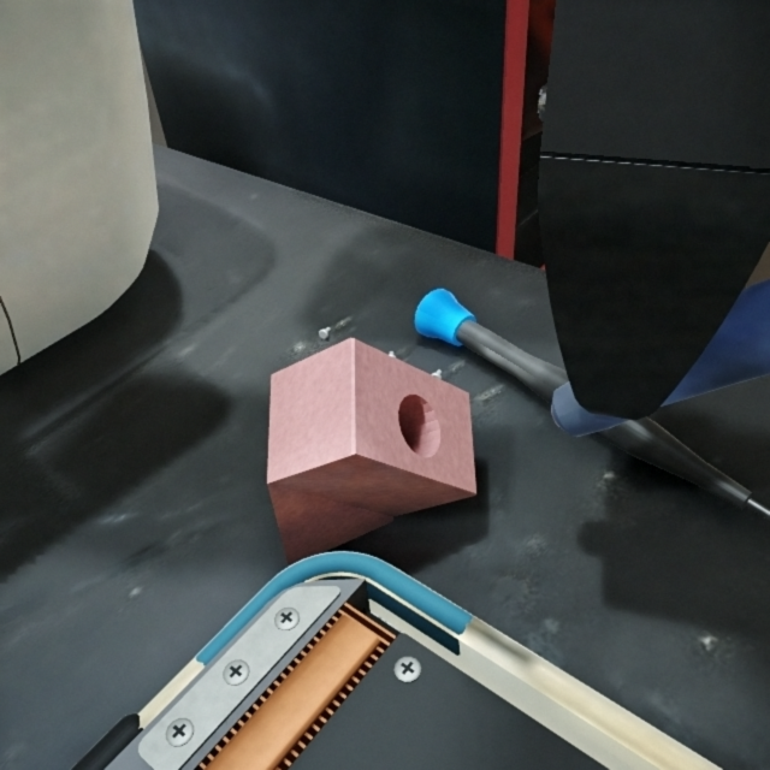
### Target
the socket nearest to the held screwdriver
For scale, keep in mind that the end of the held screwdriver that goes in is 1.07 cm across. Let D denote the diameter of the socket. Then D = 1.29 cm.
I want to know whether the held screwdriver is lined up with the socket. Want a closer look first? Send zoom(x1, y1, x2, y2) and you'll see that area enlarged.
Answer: zoom(310, 170, 750, 610)
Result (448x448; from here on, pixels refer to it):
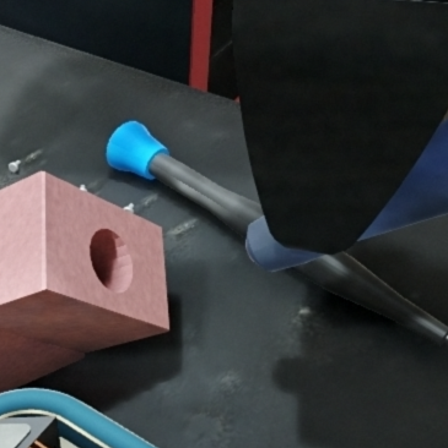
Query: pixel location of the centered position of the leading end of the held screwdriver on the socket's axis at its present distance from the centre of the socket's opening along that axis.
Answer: (226, 221)
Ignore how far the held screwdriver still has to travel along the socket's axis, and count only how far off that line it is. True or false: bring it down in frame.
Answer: False
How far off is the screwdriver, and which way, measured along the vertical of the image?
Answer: 6.5 mm toward the bottom
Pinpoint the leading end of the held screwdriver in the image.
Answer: (251, 251)
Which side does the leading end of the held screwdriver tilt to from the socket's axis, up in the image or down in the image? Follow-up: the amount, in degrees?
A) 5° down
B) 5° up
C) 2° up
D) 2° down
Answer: A
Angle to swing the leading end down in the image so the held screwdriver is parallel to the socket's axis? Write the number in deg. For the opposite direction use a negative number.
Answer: -5
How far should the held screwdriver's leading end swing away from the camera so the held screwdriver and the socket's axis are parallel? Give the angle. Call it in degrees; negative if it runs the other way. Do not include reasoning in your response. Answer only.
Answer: +5
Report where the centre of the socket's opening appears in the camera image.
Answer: (111, 260)
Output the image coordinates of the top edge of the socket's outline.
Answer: (101, 228)
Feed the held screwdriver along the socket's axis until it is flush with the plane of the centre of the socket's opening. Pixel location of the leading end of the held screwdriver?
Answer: (137, 287)
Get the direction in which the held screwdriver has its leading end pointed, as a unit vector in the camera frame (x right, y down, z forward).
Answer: [-0.75, 0.39, 0.53]
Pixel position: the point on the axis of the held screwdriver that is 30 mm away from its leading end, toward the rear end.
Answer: (416, 182)
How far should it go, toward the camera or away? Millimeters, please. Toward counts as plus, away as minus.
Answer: +5.4 mm
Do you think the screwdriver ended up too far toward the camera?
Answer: No
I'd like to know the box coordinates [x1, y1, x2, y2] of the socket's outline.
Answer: [89, 228, 132, 292]
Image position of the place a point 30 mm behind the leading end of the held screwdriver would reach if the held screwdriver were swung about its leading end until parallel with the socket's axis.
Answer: (419, 199)
